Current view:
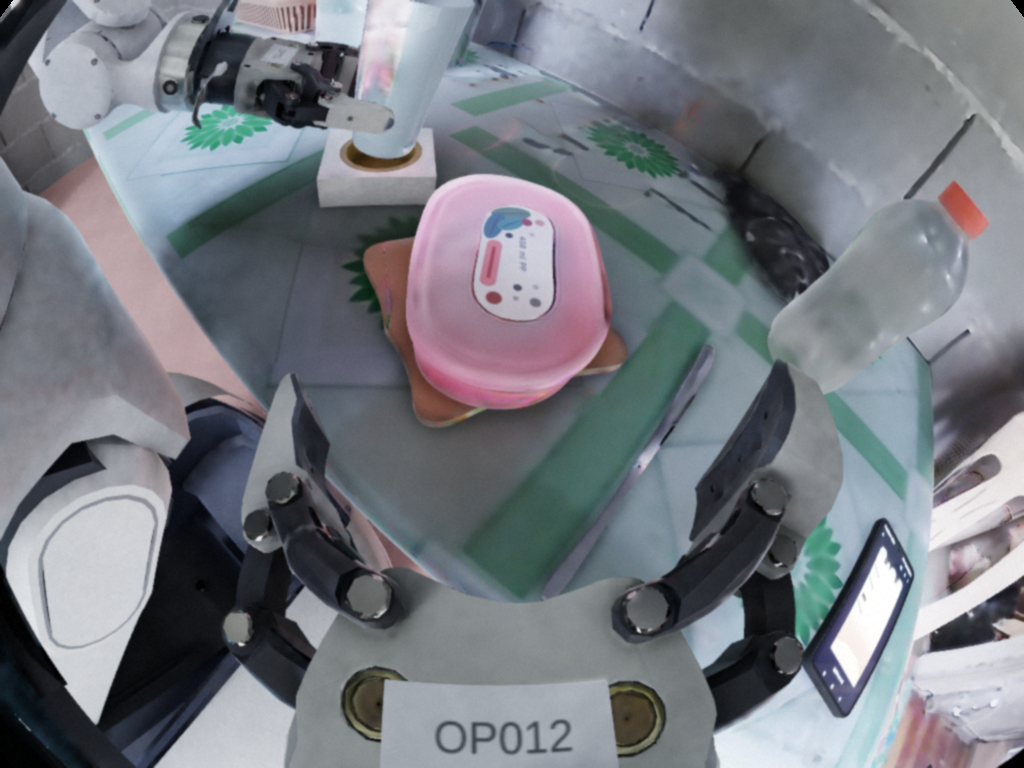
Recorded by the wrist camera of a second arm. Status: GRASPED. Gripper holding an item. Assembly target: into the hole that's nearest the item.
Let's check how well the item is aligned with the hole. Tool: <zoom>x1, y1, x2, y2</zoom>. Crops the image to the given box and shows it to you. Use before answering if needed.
<zoom>220, 0, 490, 270</zoom>
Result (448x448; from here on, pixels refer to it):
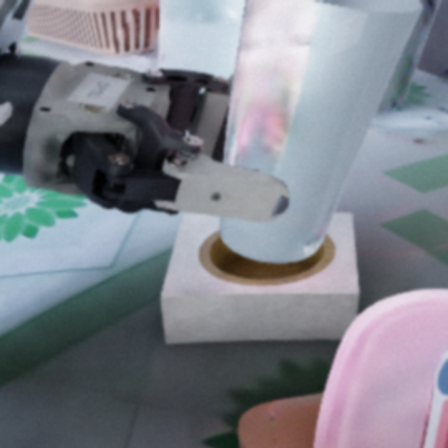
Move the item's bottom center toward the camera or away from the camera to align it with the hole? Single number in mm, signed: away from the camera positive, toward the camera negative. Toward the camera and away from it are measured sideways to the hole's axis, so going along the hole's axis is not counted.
-2.4
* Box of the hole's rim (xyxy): [209, 222, 324, 279]
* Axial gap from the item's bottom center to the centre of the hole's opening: 7.0 mm
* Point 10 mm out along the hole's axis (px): (267, 232)
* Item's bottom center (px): (270, 235)
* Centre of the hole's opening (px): (267, 249)
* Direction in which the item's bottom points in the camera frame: [-0.36, 0.42, 0.83]
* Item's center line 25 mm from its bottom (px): (279, 193)
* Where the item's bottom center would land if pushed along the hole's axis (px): (270, 246)
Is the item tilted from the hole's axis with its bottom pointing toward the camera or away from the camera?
Away
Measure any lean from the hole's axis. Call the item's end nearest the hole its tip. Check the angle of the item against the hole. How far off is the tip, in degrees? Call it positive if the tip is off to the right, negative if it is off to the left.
-8.5°
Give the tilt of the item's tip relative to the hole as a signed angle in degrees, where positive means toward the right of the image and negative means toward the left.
-8.5°
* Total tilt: 9.6 deg
